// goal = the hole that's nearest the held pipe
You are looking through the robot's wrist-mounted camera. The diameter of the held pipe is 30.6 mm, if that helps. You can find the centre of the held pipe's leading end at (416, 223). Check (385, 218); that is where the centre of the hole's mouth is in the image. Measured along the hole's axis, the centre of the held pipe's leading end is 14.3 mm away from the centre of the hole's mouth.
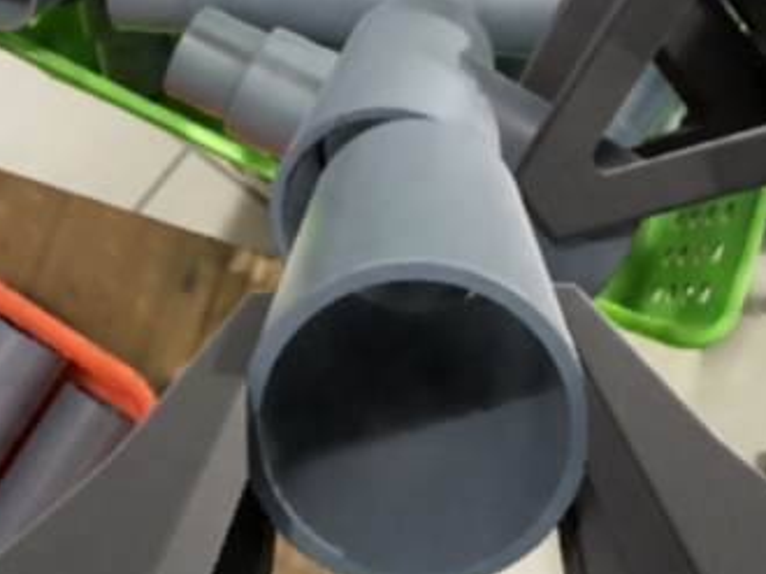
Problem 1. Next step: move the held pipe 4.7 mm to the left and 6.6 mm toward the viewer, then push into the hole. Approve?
No. That move goes the wrong way. Tilt the held pipe's back end 2° to the left and 7° away from the viewer, pivoting on its leading end. Shift the held pipe 4.7 mm to the left and 6.6 mm away from the viewer. Then push it straight in.
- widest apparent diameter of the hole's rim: 205 px
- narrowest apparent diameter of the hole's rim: 189 px
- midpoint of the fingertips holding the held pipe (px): (413, 331)
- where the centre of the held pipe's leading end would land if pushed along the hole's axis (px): (421, 185)
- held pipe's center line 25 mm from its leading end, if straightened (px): (403, 310)
